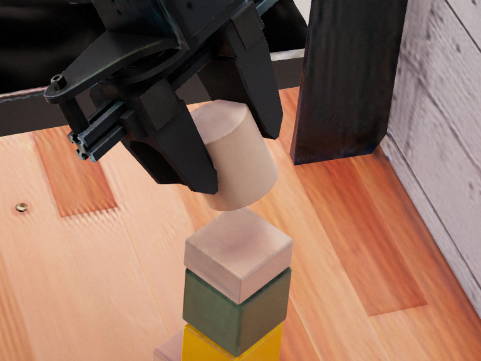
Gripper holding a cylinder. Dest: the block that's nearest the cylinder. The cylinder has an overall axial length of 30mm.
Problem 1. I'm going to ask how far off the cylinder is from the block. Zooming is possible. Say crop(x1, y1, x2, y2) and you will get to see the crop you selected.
crop(130, 80, 390, 340)
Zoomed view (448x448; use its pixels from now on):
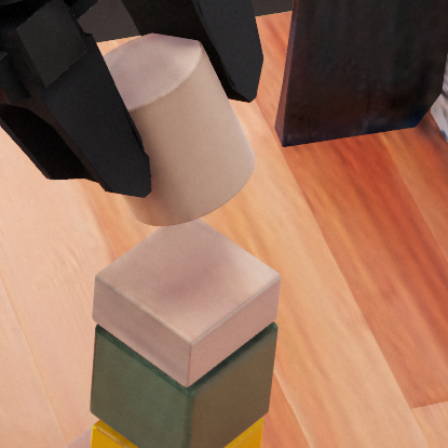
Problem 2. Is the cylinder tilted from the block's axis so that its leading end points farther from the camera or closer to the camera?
closer
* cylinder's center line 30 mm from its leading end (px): (137, 71)
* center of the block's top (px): (188, 273)
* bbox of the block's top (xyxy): [92, 206, 283, 343]
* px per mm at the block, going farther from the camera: 3.3
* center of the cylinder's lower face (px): (192, 184)
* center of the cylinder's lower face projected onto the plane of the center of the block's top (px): (185, 272)
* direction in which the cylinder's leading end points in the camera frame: [0.38, 0.78, 0.50]
